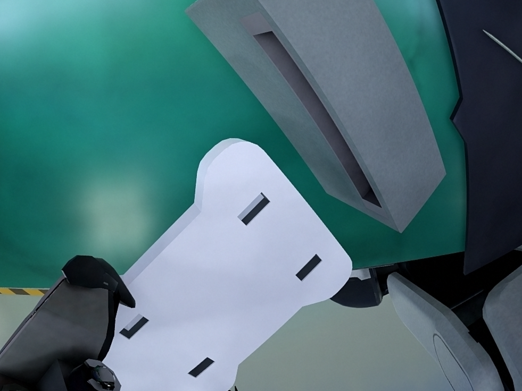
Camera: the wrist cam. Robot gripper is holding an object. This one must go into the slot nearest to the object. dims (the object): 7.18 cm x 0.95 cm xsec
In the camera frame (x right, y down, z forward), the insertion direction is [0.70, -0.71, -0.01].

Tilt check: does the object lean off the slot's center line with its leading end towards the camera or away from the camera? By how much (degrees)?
Towards, 0.8 deg
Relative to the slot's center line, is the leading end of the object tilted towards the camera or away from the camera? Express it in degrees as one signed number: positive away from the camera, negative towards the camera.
-0.8
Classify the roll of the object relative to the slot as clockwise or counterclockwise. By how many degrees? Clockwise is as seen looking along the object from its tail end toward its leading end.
Counterclockwise, 5.4 deg
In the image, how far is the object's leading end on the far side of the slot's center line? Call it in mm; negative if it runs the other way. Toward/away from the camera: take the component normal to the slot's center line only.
13.4
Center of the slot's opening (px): (329, 130)
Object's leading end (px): (306, 206)
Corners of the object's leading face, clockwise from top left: (242, 135), (253, 138), (355, 264), (341, 254)
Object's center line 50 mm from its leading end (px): (201, 309)
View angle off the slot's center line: 67.5 deg
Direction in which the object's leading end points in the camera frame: [0.70, -0.71, -0.03]
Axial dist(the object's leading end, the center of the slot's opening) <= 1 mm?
No
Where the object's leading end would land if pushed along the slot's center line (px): (344, 164)
